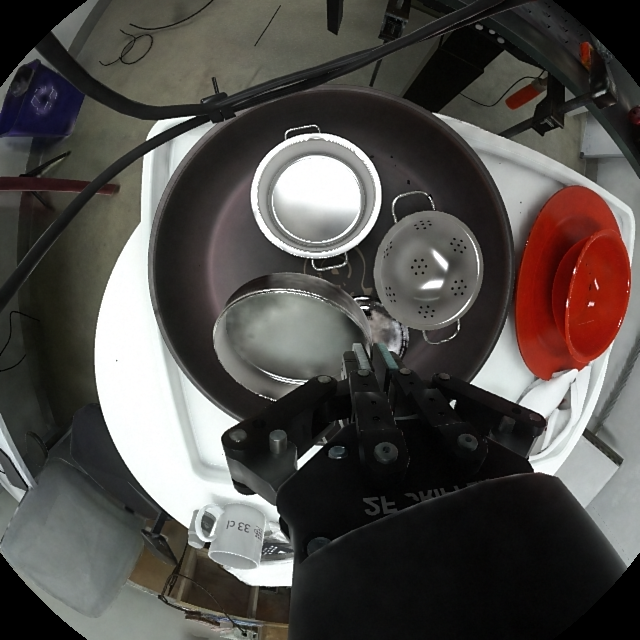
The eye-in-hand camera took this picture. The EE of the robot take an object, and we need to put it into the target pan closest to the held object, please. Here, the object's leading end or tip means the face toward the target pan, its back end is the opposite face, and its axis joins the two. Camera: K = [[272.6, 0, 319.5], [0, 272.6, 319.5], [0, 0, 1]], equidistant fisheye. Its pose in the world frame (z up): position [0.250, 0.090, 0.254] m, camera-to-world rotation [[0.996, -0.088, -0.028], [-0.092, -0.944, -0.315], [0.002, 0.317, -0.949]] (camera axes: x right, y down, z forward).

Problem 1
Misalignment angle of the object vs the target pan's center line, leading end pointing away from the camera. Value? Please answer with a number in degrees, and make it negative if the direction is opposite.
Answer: -20
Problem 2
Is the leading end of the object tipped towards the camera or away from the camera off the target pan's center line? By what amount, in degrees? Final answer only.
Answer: 20° towards
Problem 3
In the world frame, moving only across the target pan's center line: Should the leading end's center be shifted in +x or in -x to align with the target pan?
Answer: +x
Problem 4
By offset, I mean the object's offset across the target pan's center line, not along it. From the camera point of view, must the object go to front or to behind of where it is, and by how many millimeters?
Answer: To front, 28.6 mm
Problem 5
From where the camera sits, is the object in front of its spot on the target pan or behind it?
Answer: behind
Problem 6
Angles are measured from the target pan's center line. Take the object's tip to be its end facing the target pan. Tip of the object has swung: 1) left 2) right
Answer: 2
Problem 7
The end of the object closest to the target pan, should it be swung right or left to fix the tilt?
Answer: It should be swung left.
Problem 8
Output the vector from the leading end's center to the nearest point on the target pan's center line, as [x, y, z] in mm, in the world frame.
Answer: [32.4, 25.2, 0.0]
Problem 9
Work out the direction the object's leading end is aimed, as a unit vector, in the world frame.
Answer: [0.11, 0.34, -0.94]
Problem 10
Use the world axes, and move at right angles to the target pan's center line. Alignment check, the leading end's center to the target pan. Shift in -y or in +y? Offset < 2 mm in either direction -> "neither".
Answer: +y
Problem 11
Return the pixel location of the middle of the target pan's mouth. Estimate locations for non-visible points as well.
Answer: [338, 284]
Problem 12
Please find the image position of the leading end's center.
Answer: [295, 335]
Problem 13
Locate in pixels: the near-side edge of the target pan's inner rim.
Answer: [342, 89]
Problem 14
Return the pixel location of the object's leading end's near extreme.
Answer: [289, 271]
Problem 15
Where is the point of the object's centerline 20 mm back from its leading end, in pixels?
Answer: [290, 357]
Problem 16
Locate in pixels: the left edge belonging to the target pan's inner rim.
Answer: [154, 285]
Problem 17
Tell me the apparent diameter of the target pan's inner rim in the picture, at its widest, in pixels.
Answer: 357
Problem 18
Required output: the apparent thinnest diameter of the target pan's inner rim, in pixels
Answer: 350
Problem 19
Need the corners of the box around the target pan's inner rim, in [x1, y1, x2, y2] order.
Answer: [154, 89, 510, 441]
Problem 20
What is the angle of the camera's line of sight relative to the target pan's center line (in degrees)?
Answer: 12
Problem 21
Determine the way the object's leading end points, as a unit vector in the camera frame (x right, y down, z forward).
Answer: [0.07, -0.62, 0.78]
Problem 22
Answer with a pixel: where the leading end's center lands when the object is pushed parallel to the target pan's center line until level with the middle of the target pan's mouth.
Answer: [298, 321]
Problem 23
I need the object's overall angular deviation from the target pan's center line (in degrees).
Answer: 21
